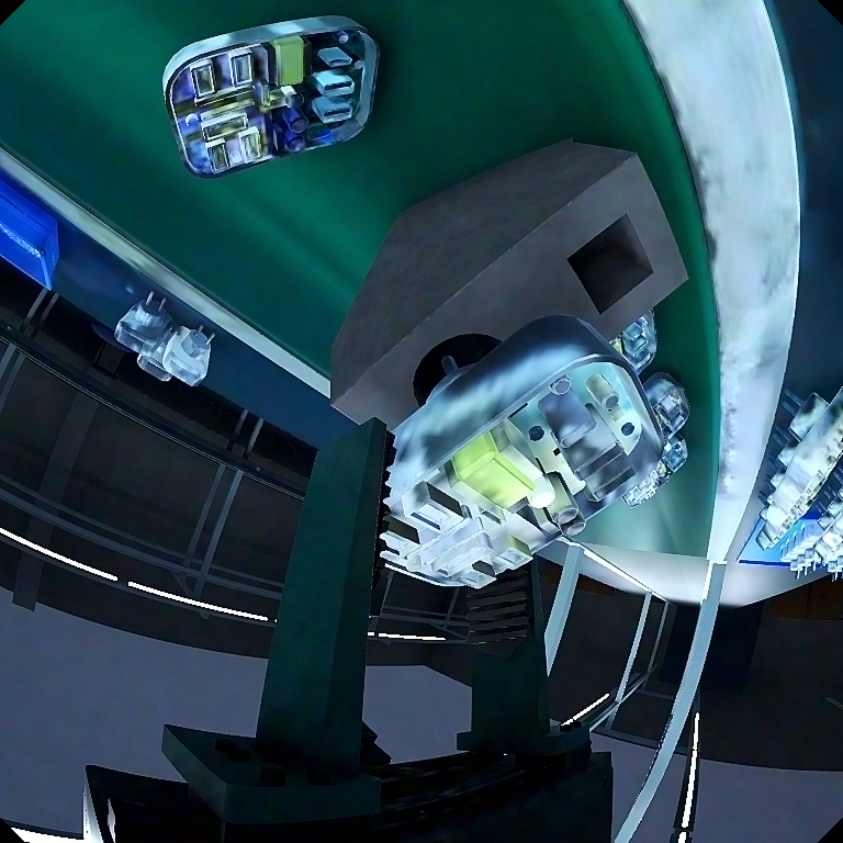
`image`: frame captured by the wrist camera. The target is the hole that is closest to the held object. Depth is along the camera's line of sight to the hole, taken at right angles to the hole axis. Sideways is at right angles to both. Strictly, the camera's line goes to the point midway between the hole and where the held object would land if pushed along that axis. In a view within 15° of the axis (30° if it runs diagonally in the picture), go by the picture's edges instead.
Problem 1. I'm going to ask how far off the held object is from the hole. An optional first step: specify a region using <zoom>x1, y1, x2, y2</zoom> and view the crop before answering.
<zoom>260, 280, 590, 610</zoom>
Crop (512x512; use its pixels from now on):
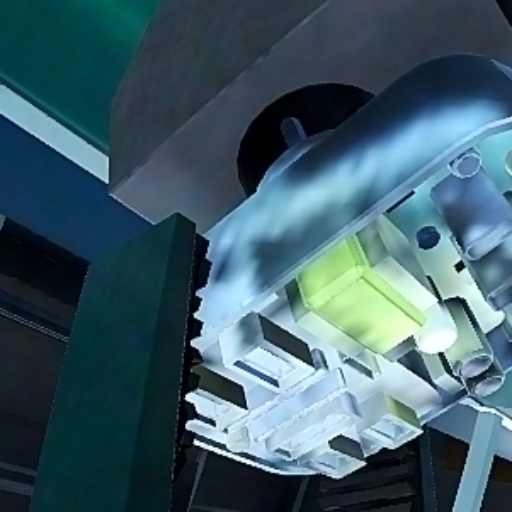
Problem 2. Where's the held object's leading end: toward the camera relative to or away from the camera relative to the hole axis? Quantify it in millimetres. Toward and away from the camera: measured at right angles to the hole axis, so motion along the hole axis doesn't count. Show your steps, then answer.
Leading end at (314,146), hole at (319,157)
Gap along the axis ≈ 1.1 mm
Pushed straight in, it lands at (313,144)
Its miss has a component of 14.6 px toward the camera
Scale that way ≈ 3.36 px/mm
Offset = 14.6 / 3.36 = 4.3 mm
=> 4.3 mm toward
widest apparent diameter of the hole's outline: 167 px
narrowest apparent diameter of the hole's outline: 132 px
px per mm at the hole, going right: 4.2
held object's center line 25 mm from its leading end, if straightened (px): (344,215)
